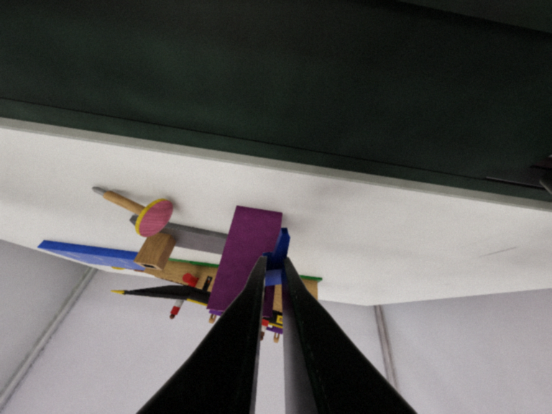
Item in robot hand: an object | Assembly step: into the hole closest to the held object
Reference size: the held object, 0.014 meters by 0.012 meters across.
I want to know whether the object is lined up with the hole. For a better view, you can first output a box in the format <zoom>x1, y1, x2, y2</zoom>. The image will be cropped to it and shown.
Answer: <zoom>230, 230, 330, 330</zoom>
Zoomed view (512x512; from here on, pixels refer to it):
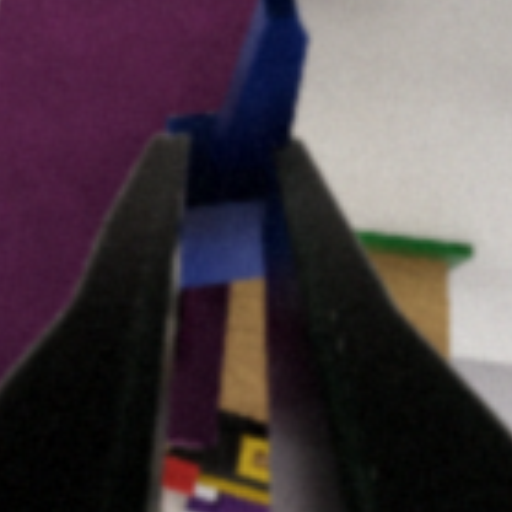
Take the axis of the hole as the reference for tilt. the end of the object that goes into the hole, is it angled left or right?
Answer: right
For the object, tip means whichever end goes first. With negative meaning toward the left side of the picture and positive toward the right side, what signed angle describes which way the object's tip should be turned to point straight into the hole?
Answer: -4.4°
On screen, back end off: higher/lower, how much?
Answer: Higher, 9.9°
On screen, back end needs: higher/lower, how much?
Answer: Lower, 9.9°
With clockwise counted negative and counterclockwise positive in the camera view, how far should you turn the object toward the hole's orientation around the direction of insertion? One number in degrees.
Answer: -13.0°
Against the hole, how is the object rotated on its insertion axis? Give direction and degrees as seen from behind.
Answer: Anticlockwise 13.0°
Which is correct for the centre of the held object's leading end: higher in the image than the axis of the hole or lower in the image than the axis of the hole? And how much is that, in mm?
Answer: higher, 6.6 mm
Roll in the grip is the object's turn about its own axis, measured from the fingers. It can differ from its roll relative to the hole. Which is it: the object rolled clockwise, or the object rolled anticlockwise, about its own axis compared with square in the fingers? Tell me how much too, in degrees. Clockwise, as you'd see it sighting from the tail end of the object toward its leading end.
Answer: anticlockwise, 8.9°
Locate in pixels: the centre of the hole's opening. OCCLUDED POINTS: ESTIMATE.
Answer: (141, 299)
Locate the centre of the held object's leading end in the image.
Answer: (220, 239)
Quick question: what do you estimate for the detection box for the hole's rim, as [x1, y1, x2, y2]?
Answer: [76, 241, 201, 361]
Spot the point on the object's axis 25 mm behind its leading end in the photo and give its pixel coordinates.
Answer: (226, 162)
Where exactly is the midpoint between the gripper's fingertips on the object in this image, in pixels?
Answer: (231, 111)
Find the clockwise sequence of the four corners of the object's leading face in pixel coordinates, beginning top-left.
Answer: (169, 204), (262, 193), (275, 276), (175, 289)
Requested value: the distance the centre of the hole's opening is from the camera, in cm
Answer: 14.2 cm
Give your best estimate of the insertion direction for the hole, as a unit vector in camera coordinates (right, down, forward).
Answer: [-0.12, 0.55, 0.83]
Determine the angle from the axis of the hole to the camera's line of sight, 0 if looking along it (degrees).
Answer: 7.3°
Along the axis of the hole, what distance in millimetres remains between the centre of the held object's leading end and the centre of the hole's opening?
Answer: Unclear from nearly end-on: about 0 to 13 mm. A look from the side would settle it.
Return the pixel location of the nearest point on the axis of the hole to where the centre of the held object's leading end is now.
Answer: (143, 288)
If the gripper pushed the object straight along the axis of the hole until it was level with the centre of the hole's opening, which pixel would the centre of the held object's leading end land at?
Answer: (213, 253)
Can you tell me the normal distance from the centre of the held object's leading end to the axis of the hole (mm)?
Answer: 12.6 mm
